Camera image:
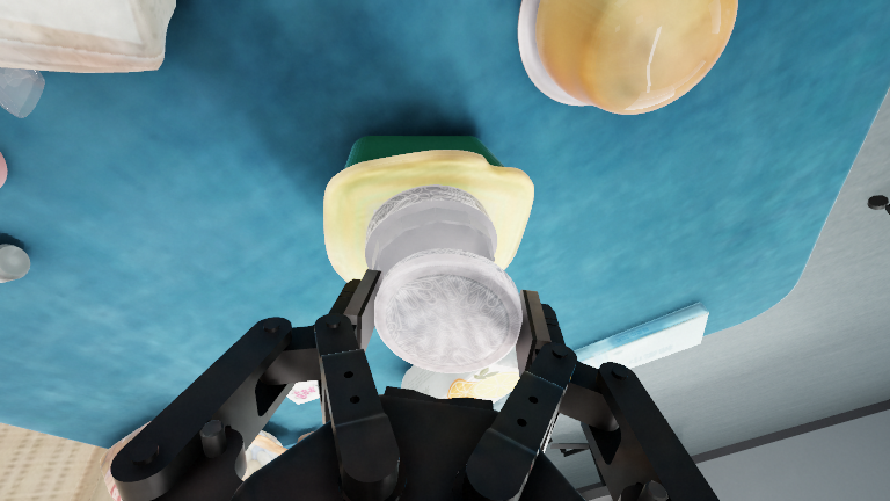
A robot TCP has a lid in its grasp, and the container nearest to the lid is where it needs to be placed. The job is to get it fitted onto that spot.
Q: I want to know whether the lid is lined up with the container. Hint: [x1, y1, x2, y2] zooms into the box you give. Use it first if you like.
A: [310, 110, 570, 370]
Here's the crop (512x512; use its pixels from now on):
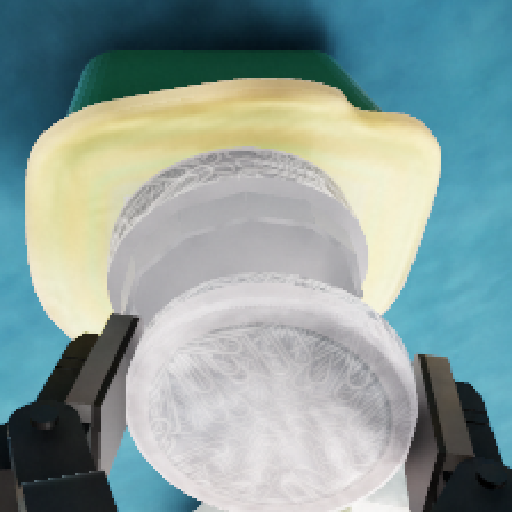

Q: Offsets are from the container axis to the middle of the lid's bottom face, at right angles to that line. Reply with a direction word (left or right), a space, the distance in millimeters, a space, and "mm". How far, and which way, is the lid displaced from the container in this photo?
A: right 1.9 mm

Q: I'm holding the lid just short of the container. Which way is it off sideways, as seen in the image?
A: Right.

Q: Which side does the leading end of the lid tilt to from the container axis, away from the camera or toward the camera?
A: away

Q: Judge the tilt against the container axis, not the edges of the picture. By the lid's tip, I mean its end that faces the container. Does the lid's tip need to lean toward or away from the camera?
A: It needs to lean toward the camera.

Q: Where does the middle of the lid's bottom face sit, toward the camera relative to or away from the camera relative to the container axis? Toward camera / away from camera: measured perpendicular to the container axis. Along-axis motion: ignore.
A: away

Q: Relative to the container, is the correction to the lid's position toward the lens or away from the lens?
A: Toward the lens

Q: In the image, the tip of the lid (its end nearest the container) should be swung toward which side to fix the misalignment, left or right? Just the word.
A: left

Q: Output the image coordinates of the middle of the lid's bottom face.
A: (272, 391)

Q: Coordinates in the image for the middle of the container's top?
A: (246, 307)

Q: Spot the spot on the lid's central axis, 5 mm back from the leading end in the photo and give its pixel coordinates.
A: (270, 406)

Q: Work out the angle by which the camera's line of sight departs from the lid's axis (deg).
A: 41°

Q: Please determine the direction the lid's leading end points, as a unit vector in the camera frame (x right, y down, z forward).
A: [0.08, -0.54, 0.84]

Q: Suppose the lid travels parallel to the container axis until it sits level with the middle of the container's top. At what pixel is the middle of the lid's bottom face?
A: (258, 327)

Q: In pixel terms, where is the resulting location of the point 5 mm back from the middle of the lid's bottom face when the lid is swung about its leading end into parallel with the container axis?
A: (275, 409)
